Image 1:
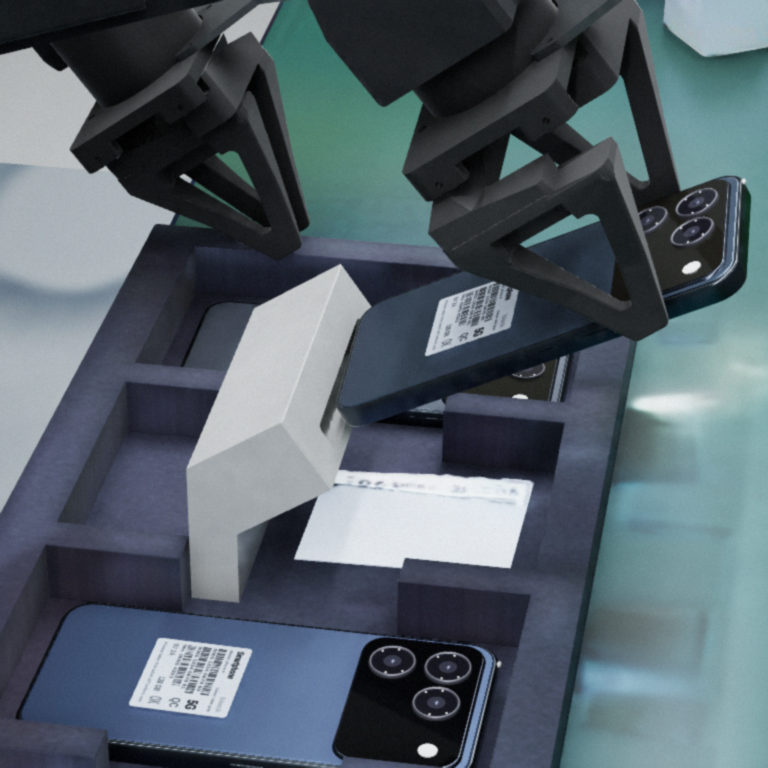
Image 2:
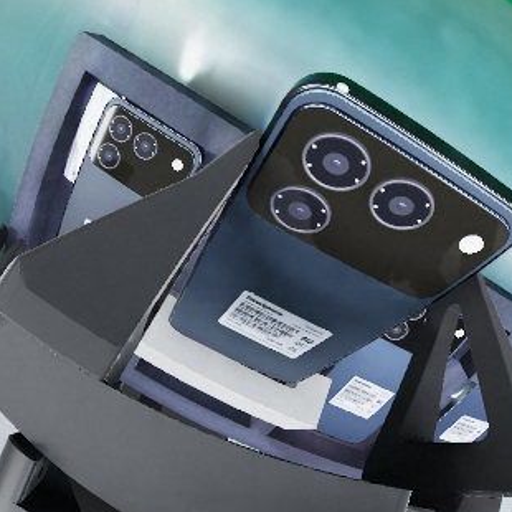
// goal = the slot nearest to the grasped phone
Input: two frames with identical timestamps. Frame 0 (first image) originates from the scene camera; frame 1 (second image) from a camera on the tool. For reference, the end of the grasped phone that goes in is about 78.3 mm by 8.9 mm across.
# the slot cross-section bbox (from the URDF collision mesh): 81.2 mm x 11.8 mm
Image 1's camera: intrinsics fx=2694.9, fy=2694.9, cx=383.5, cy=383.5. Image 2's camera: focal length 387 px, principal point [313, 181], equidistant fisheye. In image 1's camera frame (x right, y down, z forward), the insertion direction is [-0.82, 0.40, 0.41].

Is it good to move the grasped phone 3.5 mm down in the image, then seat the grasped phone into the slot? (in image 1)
Not yet. Tilt the grasped phone's back end 5 degrees up in the image and 4 degrees closer to the camera, pivoting on its leading end. Twist it 2 degrees clockwise, as seen from its back end. Then make that move, and slide it straight in.
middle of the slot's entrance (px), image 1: [347, 381]
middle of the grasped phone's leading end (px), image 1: [350, 369]
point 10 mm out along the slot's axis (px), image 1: [369, 371]
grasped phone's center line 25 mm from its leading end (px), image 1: [409, 348]
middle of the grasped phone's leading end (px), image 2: [232, 353]
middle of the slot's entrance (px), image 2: [236, 350]
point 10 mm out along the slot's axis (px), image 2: [241, 347]
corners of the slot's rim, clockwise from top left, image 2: [176, 305], [302, 372], [295, 390], [166, 323]
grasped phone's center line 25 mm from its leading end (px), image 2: [248, 339]
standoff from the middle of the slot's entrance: 3.2 mm
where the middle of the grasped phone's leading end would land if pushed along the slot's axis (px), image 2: [231, 354]
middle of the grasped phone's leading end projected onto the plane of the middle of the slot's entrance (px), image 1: [343, 373]
